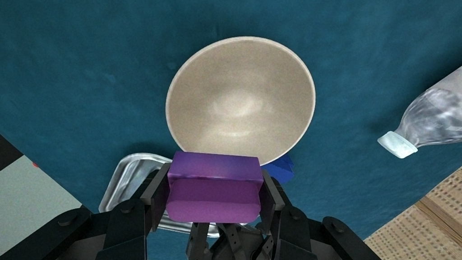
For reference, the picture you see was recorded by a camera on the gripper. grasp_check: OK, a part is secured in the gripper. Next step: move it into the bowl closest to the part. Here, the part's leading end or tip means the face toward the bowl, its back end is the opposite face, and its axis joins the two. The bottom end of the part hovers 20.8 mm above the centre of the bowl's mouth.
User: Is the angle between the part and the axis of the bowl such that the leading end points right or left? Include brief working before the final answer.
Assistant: Leading end at (216, 166)
30 mm back along its center line: (213, 203)
If it were straight, that would be at (216, 203)
The difference has a component of 3.1 px left
At about 1.56 px/mm, that's 3.1 / 1.56 = 2.0 mm
Its back end leans asin(2.0 / 30) = 4° that way, so its leading end points right
=> Right
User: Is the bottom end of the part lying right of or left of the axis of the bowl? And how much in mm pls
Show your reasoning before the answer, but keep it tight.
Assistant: Leading end at (216, 166), bowl at (242, 122)
Gap along the axis ≈ 20.8 mm
Pushed straight in, it lands at (216, 149)
Its miss has a component of 28.5 px left
Scale that way ≈ 1.15 px/mm
Offset = 28.5 / 1.15 = 24.8 mm
=> Left, 24.8 mm
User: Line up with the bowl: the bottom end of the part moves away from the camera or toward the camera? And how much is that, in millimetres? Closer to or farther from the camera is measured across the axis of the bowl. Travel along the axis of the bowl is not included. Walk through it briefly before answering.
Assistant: Leading end at (216, 166), bowl at (242, 122)
Gap along the axis ≈ 20.8 mm
Pushed straight in, it lands at (216, 149)
Its miss has a component of 23.4 px away from the camera
Scale that way ≈ 0.9 px/mm
Offset = 23.4 / 0.9 = 26.0 mm
=> Toward, 26.0 mm
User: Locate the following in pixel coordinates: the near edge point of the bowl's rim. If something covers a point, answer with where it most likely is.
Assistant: (238, 41)
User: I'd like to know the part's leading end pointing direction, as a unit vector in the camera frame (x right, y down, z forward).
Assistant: [-0.02, -0.59, 0.81]
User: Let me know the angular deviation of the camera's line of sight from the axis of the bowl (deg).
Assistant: 34 deg
